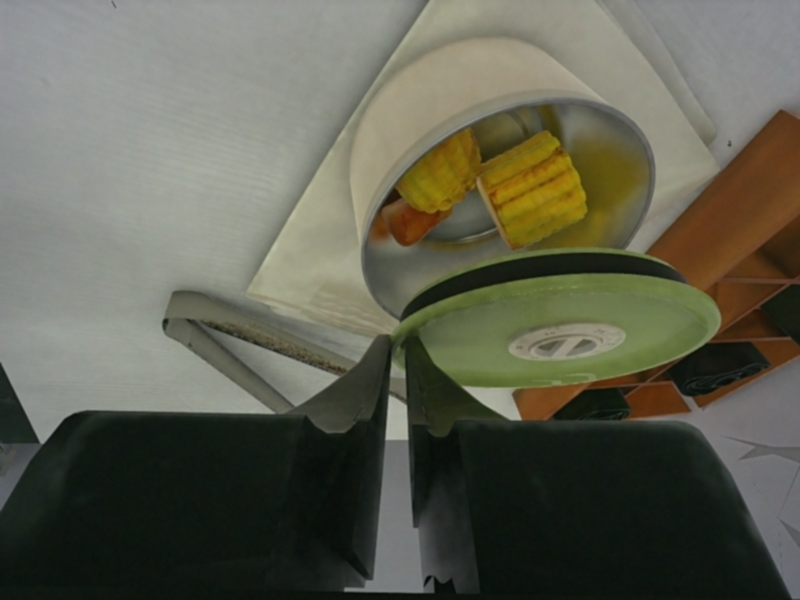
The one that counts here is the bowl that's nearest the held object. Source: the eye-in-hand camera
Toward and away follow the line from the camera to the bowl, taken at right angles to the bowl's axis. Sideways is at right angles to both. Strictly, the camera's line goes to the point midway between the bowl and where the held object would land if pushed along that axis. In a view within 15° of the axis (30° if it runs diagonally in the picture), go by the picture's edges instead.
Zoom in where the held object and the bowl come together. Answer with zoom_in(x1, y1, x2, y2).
zoom_in(200, 50, 660, 510)
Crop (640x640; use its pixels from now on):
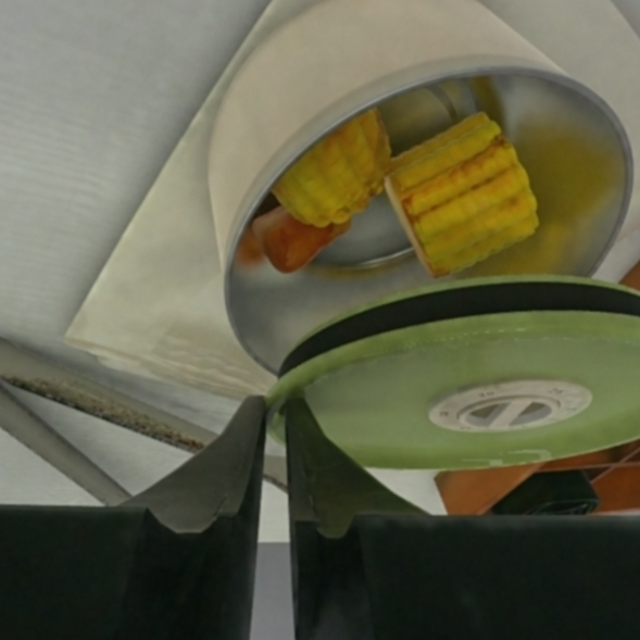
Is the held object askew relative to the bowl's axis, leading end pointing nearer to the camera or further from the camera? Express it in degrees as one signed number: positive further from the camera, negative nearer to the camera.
-6
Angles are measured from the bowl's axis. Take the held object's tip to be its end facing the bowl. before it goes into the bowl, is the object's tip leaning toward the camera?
yes
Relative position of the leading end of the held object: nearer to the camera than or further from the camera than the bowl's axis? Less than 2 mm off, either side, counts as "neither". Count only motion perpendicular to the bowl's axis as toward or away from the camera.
Further
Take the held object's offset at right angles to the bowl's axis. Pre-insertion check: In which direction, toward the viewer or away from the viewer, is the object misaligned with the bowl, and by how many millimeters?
Away from the viewer, 23.8 mm
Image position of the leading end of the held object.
(457, 374)
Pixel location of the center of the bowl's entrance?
(423, 276)
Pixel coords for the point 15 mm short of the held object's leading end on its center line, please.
(465, 422)
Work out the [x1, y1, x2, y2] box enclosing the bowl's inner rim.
[231, 76, 623, 389]
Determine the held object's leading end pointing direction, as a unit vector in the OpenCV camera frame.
[0.01, -0.90, 0.44]
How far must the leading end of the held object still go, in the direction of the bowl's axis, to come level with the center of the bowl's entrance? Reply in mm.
20.2 mm
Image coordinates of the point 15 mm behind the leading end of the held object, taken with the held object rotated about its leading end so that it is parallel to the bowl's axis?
(478, 416)
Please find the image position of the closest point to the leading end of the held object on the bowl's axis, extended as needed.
(449, 328)
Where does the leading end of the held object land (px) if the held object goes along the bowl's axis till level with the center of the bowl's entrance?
(433, 324)
